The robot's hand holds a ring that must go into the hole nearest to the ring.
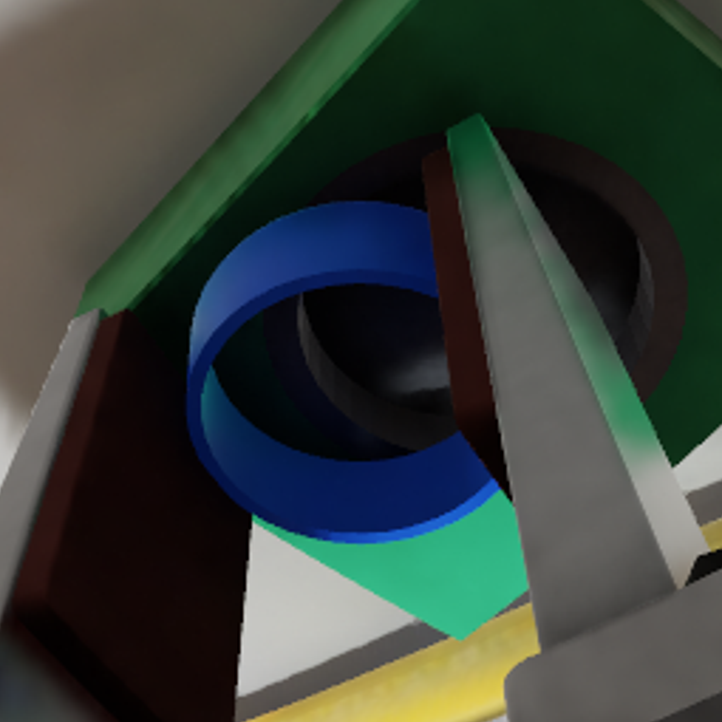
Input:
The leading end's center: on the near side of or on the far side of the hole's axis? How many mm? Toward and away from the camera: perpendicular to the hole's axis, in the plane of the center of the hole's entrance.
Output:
Far side, 1.7 mm
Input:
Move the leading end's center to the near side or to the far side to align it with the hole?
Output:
Near side
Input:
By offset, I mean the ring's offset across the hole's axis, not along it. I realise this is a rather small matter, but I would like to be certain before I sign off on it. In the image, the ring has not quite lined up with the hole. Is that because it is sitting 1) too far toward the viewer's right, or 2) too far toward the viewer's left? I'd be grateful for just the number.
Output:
2
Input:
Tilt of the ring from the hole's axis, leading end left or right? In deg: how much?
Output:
Left, 0.4°
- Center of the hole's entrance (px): (477, 319)
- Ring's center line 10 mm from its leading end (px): (360, 403)
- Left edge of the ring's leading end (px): (193, 353)
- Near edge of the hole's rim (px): (469, 161)
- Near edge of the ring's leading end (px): (345, 198)
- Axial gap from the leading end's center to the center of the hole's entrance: 0.5 mm
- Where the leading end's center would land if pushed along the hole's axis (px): (359, 342)
